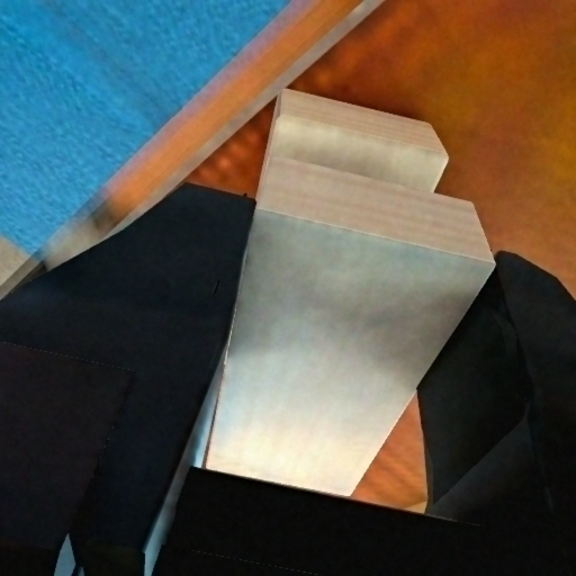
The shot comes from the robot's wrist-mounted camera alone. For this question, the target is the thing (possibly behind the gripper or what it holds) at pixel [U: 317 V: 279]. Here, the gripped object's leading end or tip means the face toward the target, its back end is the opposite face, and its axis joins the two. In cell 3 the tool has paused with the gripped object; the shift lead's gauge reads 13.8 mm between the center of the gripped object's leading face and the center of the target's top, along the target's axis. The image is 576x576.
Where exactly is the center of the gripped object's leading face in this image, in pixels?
(319, 326)

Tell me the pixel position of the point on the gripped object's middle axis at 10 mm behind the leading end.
(316, 370)

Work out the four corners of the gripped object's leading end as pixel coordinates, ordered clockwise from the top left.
(270, 152), (473, 201), (349, 433), (219, 407)

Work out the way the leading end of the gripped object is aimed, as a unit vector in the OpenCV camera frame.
[0.09, -0.65, 0.76]

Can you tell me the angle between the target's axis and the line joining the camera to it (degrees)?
38

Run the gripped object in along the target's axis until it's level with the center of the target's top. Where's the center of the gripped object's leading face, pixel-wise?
(317, 279)

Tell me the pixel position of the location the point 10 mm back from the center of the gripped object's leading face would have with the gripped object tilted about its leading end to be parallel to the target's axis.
(321, 369)

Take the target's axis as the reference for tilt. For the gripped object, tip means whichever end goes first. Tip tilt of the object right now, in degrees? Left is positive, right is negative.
-4°

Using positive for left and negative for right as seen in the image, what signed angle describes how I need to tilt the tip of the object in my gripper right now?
4°

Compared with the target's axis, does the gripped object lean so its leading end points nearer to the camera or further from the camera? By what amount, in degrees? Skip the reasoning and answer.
1° nearer

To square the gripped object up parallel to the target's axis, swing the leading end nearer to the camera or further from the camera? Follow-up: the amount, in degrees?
1° further

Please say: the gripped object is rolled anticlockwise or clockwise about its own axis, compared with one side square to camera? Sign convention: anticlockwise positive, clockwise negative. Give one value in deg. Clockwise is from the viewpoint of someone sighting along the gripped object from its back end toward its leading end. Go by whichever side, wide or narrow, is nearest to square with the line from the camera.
-12

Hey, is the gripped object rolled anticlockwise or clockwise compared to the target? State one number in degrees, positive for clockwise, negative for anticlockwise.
-1

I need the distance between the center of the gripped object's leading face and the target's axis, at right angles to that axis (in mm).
0.1
